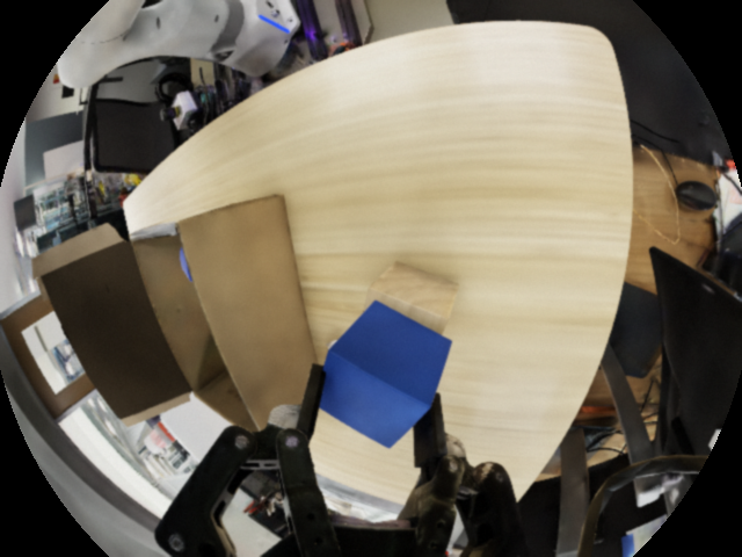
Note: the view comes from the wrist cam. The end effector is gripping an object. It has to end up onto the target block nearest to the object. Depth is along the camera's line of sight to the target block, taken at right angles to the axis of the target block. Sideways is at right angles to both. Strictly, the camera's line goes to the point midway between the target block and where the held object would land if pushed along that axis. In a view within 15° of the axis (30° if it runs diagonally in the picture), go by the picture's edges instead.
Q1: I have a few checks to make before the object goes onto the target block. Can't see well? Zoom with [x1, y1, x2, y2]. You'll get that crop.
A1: [290, 230, 490, 430]
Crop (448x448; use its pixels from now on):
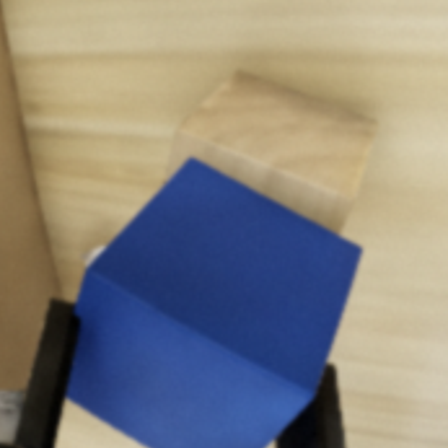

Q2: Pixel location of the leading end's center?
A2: (242, 265)

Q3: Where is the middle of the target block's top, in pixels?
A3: (239, 237)

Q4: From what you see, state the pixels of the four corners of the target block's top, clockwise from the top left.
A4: (173, 127), (355, 200), (295, 330), (145, 263)

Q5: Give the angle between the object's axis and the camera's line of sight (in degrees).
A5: 43

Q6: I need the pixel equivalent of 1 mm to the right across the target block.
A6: 3.5

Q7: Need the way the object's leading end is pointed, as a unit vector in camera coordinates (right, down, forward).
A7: [0.42, -0.38, 0.83]

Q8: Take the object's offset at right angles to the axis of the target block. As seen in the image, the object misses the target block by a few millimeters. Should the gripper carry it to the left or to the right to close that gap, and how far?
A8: To the left, 4.9 mm

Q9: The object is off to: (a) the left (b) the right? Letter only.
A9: b

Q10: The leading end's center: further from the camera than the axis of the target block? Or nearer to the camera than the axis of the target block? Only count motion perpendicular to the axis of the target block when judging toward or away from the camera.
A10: further

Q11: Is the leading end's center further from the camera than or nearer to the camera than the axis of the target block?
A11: further

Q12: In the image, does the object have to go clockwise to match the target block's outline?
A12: No.

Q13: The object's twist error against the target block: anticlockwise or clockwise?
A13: The twist error is clockwise.

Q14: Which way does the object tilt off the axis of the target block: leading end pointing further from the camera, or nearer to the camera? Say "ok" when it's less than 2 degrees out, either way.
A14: ok

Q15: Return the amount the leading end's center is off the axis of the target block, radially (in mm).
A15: 6.7
